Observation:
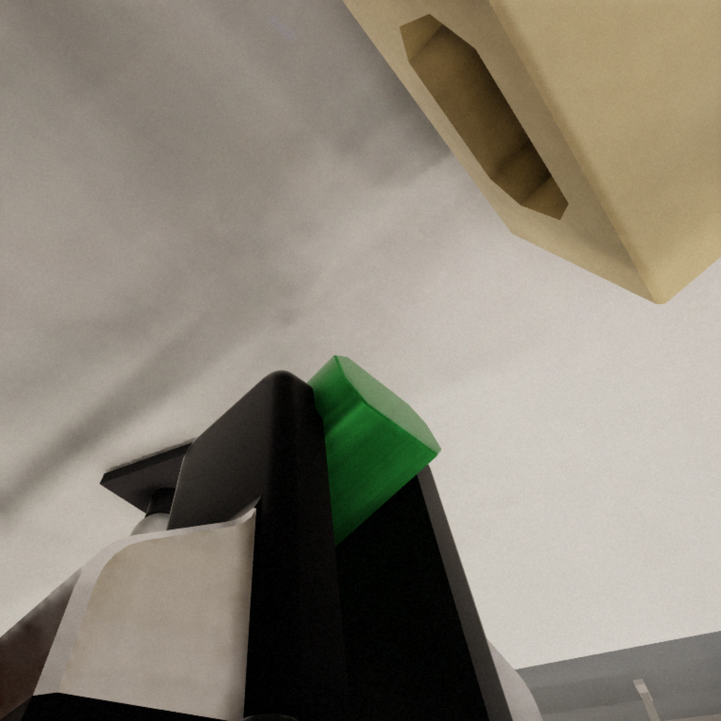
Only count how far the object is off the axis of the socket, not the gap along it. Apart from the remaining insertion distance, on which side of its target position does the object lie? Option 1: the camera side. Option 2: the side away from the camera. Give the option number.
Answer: 2
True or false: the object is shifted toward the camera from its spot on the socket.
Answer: False
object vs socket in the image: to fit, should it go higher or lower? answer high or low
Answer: high
